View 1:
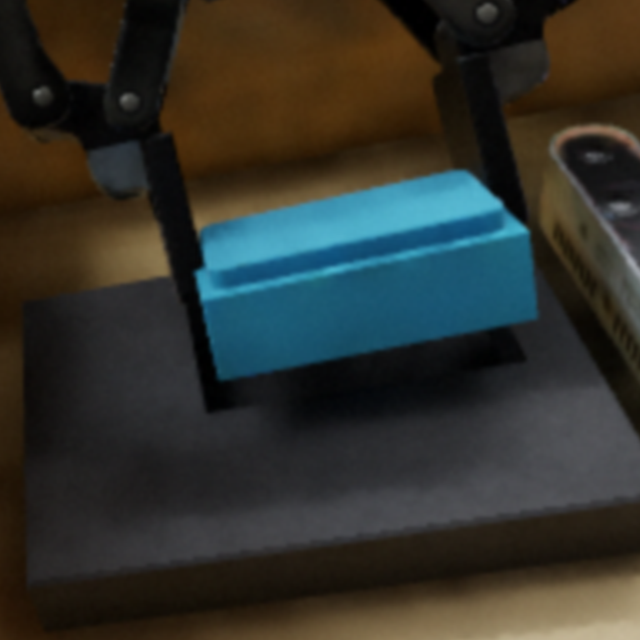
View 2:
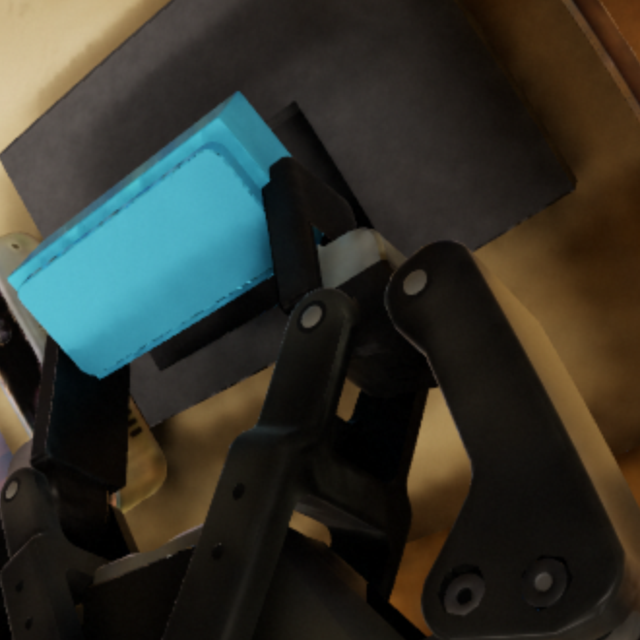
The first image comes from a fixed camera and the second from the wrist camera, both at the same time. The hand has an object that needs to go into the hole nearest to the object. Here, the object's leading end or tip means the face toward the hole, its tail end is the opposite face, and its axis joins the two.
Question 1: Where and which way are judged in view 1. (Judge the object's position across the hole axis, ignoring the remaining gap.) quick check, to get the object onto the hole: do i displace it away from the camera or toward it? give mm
away from the camera, 8 mm

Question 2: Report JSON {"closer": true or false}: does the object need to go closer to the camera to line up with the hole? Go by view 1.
{"closer": false}

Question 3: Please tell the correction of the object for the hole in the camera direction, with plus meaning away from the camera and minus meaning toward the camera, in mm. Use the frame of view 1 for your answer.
+8 mm

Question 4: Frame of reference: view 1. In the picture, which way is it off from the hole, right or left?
right

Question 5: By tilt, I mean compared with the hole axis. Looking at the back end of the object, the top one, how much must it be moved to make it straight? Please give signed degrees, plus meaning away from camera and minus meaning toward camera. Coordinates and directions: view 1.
-18°

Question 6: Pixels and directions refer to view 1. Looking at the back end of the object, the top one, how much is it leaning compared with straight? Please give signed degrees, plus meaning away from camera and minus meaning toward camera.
+18°

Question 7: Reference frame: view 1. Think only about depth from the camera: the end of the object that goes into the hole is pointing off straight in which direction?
Toward the camera

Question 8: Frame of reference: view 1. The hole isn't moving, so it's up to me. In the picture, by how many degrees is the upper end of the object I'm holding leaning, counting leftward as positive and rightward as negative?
6°

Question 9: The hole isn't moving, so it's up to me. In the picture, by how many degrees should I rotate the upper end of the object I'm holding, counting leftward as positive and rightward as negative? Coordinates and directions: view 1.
-6°

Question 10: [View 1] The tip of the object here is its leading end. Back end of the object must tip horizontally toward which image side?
Right
